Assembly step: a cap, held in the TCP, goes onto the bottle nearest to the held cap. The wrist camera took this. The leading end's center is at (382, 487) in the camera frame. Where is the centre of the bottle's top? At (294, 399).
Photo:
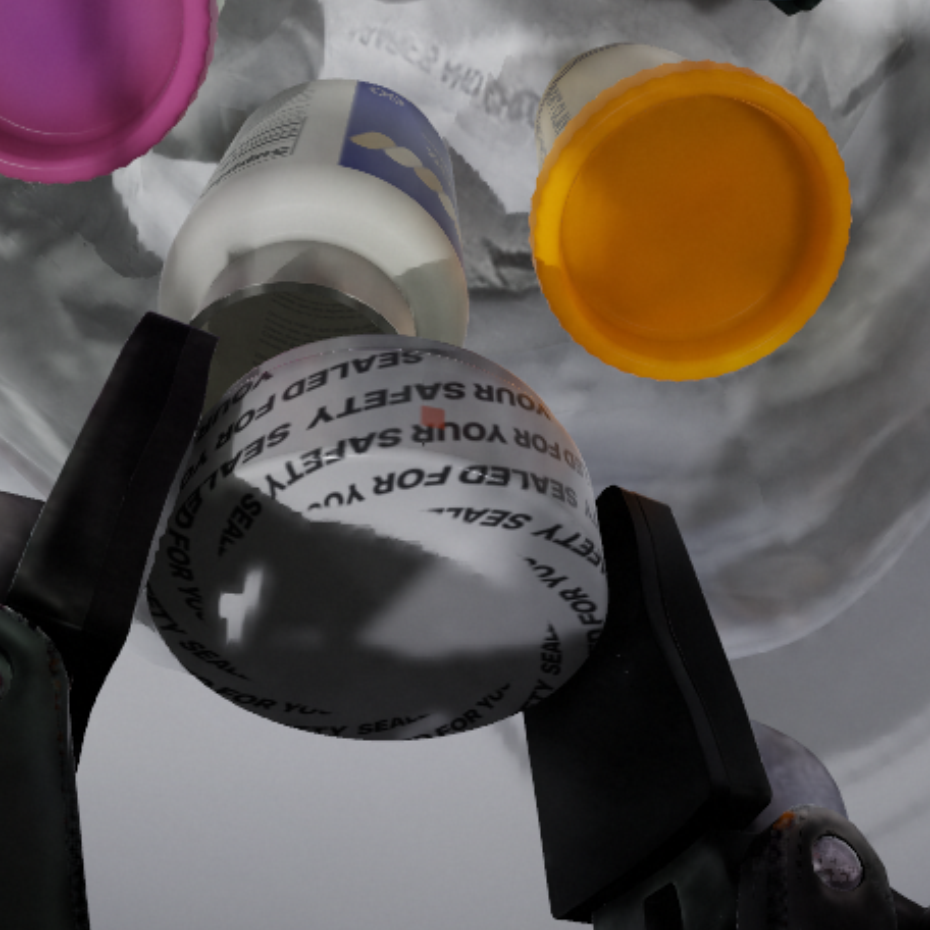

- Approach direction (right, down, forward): [0.05, -0.44, 0.89]
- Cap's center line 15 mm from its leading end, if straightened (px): (377, 595)

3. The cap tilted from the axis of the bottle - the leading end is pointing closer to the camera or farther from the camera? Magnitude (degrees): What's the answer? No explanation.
Closer, 5.2°

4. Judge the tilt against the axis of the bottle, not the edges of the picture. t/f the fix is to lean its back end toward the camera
true
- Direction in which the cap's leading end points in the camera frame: [0.06, -0.52, 0.85]
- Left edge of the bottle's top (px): (166, 381)
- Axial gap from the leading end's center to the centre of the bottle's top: 26 mm

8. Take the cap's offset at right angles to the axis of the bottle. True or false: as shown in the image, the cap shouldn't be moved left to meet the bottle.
False
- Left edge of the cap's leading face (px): (195, 462)
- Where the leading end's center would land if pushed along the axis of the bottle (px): (389, 352)
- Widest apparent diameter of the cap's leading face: 375 px
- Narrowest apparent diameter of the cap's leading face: 275 px

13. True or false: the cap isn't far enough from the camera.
True

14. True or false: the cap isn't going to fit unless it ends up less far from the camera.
False
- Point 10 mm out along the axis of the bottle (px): (284, 445)
